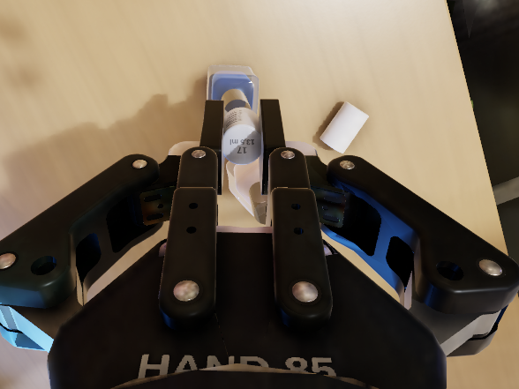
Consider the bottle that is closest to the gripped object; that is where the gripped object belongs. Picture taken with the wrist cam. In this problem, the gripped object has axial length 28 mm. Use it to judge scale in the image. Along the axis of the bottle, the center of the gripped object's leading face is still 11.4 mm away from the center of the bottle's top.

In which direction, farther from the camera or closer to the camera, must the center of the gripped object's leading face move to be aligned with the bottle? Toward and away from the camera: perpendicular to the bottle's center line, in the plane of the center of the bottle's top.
closer

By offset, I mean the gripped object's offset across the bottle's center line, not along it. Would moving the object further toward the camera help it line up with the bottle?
Yes

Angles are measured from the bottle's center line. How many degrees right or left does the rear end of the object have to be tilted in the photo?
4° right.

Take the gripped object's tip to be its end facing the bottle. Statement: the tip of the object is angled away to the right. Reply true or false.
true

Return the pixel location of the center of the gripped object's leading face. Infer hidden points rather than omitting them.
(241, 126)

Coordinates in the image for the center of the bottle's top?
(237, 112)

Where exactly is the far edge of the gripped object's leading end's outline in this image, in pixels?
(246, 143)

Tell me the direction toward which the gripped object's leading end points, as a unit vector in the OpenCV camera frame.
[0.02, -0.29, 0.96]

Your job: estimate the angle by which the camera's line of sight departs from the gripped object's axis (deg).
16°

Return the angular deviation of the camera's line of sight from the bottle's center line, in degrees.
15°

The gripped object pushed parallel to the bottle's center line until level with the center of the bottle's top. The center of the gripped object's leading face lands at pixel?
(239, 119)

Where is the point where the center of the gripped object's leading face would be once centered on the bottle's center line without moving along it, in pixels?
(239, 119)
